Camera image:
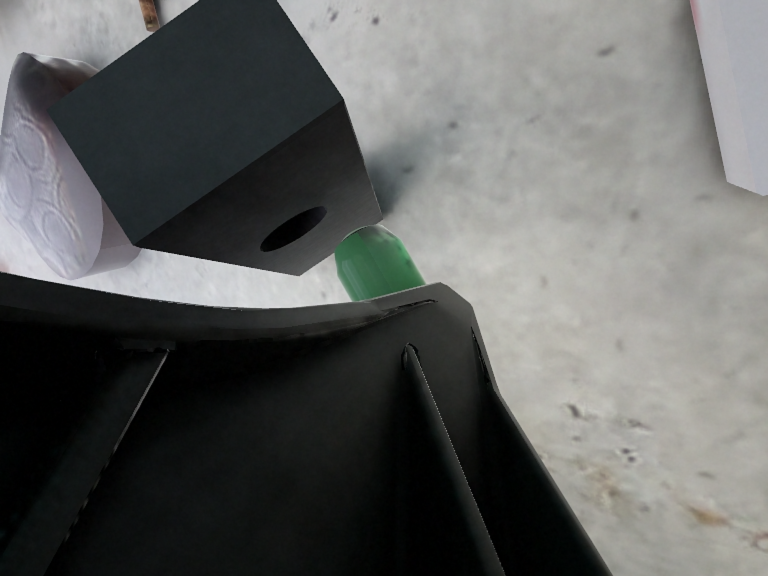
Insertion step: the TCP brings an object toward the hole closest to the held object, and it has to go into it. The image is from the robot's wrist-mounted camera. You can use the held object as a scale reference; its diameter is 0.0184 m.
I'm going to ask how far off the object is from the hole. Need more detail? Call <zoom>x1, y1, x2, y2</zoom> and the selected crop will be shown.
<zoom>220, 80, 500, 360</zoom>
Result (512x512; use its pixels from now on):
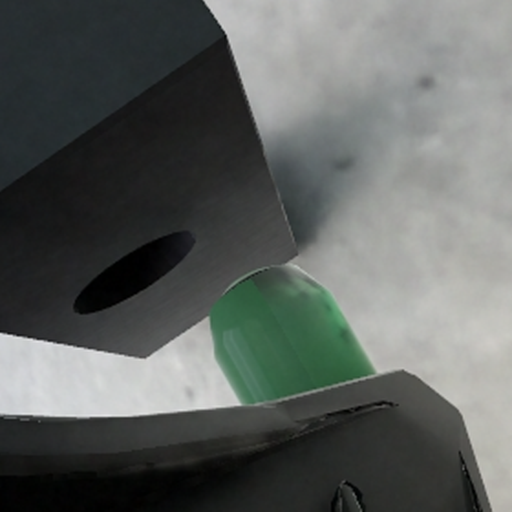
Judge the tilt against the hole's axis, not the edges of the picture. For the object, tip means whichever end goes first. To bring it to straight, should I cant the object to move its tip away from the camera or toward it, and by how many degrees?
Tip toward the camera, 6°
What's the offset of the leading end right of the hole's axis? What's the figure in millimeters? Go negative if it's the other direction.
12
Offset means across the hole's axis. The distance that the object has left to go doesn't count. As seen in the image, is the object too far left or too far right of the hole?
Too far right
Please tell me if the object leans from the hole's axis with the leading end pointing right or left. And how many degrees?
4 degrees right
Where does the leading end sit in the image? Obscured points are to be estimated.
(246, 280)
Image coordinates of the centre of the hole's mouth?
(136, 273)
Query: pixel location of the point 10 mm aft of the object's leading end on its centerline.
(282, 342)
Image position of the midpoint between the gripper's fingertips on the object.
(327, 405)
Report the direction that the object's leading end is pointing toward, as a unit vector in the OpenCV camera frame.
[-0.49, -0.86, 0.16]
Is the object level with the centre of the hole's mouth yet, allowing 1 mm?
no
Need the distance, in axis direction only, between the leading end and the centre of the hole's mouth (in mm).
10
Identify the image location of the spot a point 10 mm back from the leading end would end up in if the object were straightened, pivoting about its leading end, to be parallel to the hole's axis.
(286, 340)
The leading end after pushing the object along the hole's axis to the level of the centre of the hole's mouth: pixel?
(208, 224)
